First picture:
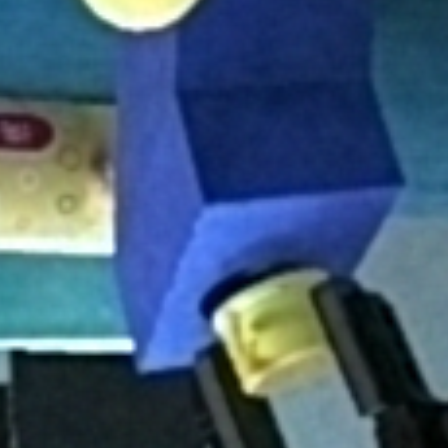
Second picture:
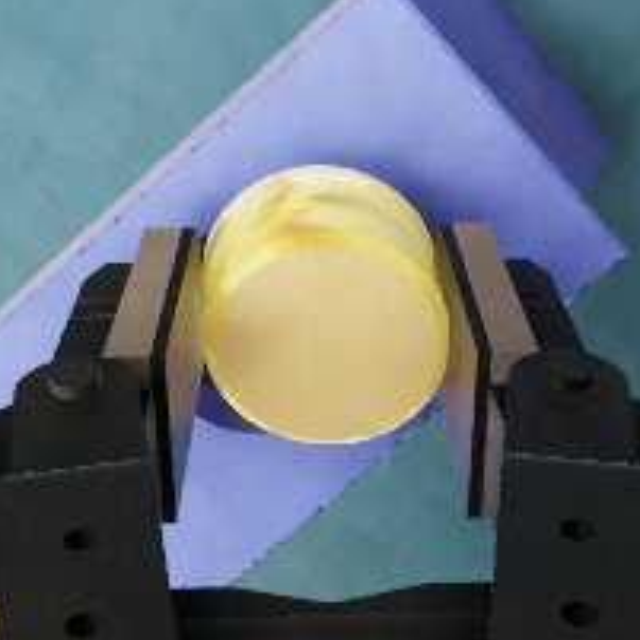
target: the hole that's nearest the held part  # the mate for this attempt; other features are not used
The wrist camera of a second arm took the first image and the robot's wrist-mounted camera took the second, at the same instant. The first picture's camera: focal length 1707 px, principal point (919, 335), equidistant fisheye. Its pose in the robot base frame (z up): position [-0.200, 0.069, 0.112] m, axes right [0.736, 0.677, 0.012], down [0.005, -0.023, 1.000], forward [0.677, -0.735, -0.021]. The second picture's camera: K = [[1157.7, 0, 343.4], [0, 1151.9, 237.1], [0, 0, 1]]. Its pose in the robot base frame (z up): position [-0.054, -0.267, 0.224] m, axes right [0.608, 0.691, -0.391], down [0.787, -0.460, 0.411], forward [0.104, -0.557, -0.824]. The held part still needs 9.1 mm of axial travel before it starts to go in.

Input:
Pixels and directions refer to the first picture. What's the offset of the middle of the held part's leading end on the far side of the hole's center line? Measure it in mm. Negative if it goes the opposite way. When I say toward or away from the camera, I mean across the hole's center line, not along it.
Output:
-14.8
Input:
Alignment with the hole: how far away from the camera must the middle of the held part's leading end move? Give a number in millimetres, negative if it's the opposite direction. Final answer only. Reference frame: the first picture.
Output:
14.8
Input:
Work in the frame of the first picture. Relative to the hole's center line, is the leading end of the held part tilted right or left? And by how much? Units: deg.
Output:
5° left
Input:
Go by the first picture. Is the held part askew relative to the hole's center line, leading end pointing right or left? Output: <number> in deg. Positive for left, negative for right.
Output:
5
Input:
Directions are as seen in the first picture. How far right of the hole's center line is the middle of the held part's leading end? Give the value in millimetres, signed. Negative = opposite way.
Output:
2.9
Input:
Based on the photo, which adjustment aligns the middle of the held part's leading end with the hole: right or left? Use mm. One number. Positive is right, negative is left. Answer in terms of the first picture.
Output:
-2.9
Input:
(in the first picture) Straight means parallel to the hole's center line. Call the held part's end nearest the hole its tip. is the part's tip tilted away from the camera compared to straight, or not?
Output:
no
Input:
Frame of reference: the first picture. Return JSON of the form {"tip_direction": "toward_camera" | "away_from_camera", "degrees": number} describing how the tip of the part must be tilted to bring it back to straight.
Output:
{"tip_direction": "away_from_camera", "degrees": 8}
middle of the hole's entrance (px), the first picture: (257, 293)
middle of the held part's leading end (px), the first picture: (269, 296)
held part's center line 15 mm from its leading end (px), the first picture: (289, 347)
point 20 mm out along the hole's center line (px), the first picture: (276, 357)
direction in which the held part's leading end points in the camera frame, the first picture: [-0.43, -0.89, 0.12]
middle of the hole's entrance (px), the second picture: (259, 330)
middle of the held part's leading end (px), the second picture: (319, 271)
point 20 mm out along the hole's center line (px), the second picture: (254, 377)
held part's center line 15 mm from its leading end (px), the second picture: (322, 319)
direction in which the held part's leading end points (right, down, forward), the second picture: [-0.04, -0.40, 0.92]
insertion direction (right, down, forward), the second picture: [-0.03, -0.24, 0.97]
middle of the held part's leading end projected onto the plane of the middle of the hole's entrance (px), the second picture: (318, 255)
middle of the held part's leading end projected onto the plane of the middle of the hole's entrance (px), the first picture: (261, 267)
